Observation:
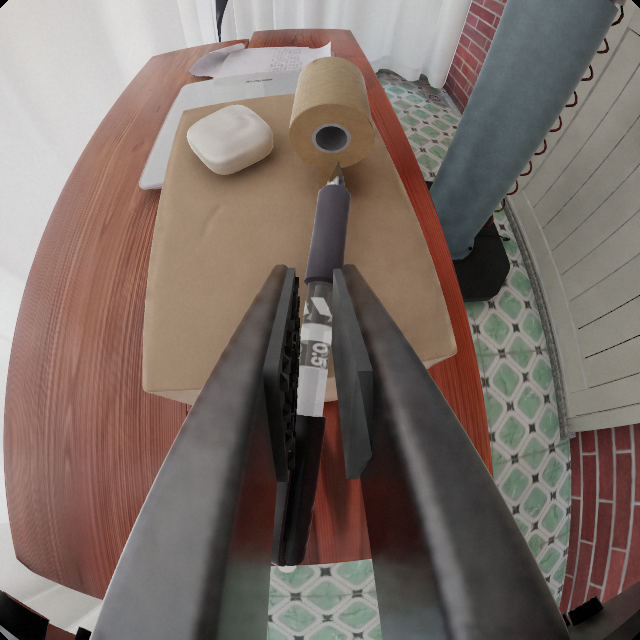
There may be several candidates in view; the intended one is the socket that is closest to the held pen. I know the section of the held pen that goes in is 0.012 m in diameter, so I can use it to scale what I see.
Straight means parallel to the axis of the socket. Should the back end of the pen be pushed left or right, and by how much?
Right, 6°
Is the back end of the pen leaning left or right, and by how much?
Left, 6°
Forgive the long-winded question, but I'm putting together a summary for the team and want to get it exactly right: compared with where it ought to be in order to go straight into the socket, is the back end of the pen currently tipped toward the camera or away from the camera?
Away
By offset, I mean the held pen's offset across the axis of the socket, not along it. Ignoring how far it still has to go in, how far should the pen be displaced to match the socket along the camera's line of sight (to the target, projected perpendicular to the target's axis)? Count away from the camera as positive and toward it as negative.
-1.9 mm
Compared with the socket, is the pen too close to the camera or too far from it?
Too far
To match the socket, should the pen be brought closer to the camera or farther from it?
Closer
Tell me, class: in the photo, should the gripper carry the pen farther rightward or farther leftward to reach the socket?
It should carry it farther leftward.
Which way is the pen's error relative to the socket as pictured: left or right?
Right
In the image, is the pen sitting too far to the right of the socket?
Yes
